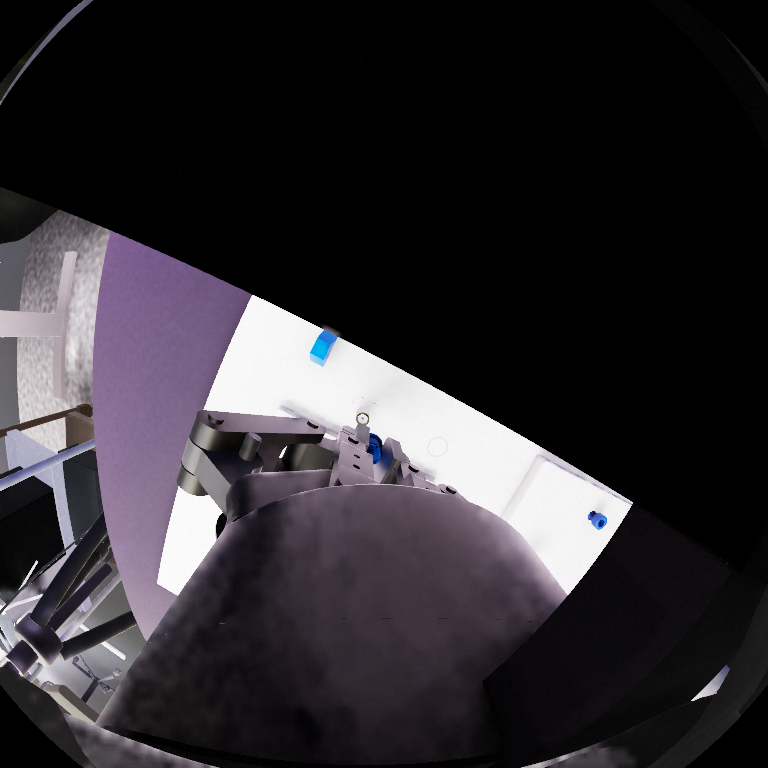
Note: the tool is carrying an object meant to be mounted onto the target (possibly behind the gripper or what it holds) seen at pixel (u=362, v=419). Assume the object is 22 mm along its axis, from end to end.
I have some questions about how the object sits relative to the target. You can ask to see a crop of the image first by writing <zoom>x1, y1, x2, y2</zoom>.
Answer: <zoom>330, 400, 430, 500</zoom>
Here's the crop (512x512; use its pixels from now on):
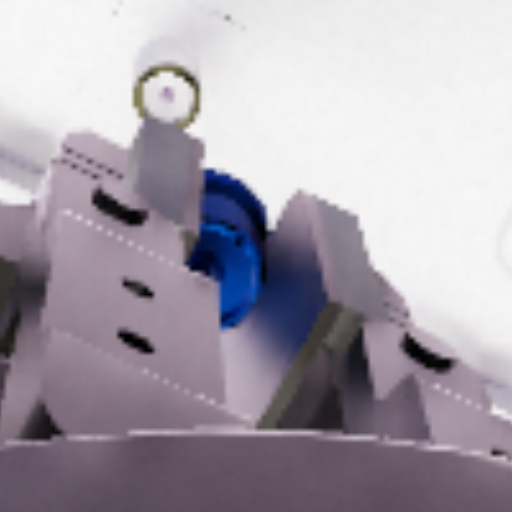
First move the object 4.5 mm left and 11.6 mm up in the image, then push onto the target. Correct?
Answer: Not yet. Tilt the object's back end 3° right and 3° up in the image, pivoting on its leading end. Then make that move, and push it straight on.
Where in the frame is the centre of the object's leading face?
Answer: (207, 226)
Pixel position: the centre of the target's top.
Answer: (166, 99)
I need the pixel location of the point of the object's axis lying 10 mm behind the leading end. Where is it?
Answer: (205, 259)
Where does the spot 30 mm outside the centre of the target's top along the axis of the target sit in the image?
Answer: (165, 167)
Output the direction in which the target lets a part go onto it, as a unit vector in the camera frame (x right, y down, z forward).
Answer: [-0.06, -0.13, 0.99]
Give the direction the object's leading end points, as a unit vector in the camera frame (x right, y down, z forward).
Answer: [-0.01, -0.18, 0.98]
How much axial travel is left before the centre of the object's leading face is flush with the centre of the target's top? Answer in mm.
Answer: Unclear from nearly end-on: roughly 8 to 29 mm. A look from the side would help.
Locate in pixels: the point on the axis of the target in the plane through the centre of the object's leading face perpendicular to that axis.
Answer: (166, 126)
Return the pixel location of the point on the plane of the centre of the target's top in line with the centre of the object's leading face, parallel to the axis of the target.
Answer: (206, 194)
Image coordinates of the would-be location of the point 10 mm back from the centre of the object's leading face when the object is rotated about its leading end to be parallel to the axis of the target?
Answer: (209, 254)
